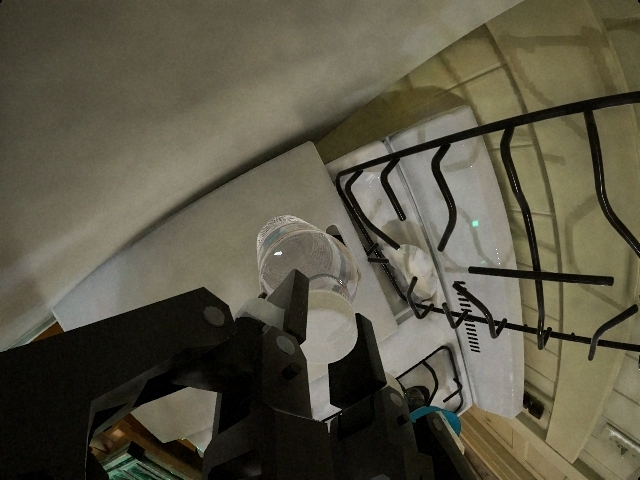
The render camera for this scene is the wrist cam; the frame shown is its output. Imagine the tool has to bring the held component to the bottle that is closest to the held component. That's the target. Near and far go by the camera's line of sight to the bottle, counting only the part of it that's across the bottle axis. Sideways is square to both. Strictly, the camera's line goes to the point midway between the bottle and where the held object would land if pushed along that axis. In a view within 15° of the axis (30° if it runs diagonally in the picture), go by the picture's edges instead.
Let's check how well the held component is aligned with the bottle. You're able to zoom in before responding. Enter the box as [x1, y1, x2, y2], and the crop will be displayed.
[210, 210, 380, 380]
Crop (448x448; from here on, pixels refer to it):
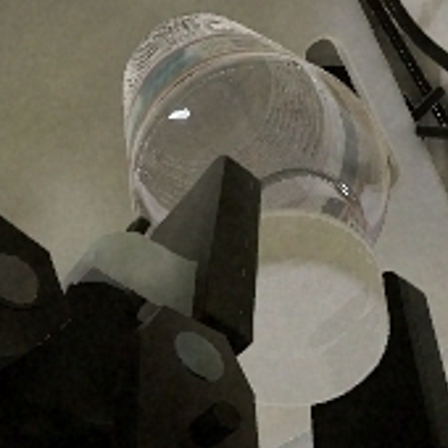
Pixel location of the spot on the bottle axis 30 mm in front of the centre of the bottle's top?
x=342, y=307
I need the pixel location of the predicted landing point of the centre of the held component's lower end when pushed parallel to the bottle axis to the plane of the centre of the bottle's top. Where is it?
x=251, y=220
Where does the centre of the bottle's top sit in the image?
x=296, y=239
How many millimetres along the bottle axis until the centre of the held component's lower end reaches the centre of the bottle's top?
30.8 mm
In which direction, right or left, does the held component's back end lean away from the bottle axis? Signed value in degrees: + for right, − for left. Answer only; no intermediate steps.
-15
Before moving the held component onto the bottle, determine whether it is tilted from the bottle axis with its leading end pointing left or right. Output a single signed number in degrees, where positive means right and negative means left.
+15
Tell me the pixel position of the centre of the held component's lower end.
x=287, y=289
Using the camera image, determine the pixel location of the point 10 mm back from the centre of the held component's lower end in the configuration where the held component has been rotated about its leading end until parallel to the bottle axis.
x=304, y=319
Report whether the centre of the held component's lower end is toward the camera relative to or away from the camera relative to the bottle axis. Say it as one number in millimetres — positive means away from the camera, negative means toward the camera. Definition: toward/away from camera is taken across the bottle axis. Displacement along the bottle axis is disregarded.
-8.3
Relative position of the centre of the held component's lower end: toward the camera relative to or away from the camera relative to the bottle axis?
Toward
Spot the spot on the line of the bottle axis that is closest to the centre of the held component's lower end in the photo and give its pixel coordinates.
x=343, y=309
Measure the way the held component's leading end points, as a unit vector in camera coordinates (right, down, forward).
[-0.01, -0.32, 0.95]
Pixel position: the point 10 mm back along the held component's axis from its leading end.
x=288, y=329
